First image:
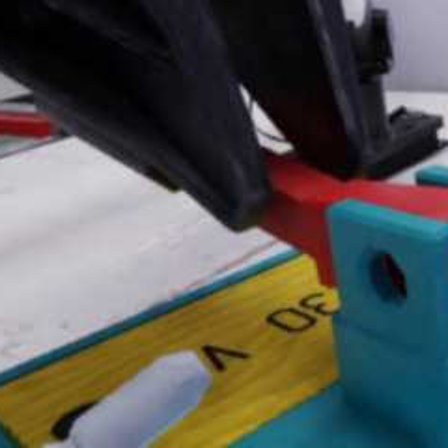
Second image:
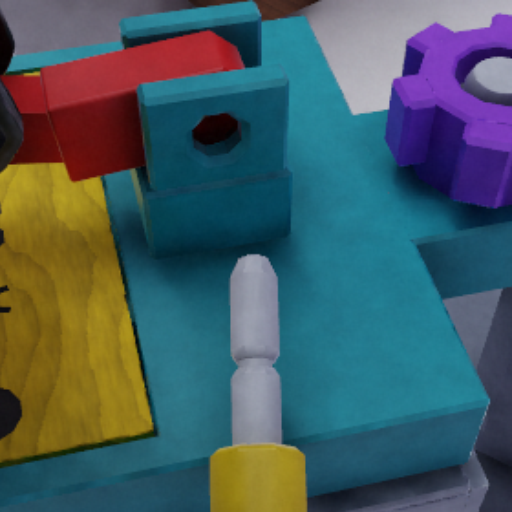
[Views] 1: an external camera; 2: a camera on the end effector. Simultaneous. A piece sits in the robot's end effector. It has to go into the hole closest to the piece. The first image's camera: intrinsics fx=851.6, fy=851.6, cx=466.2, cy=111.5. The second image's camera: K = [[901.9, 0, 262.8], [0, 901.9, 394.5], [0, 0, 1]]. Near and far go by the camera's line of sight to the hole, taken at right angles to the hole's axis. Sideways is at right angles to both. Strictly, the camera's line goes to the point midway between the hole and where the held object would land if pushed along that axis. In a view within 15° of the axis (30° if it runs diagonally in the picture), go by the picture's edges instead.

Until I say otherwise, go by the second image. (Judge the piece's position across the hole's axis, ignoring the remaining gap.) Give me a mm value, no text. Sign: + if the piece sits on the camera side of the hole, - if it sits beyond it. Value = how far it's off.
0.9
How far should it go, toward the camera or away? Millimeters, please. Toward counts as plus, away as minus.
-0.9 mm
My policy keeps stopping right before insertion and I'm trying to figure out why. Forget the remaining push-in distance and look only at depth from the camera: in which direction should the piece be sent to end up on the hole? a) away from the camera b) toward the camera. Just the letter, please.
a
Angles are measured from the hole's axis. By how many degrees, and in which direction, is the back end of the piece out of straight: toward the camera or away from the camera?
18°, away from the camera
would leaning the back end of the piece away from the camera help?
no
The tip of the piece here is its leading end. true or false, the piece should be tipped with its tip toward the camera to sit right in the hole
false
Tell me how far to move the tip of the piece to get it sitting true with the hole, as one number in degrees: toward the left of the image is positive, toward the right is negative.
15°
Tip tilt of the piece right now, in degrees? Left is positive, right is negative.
-15°
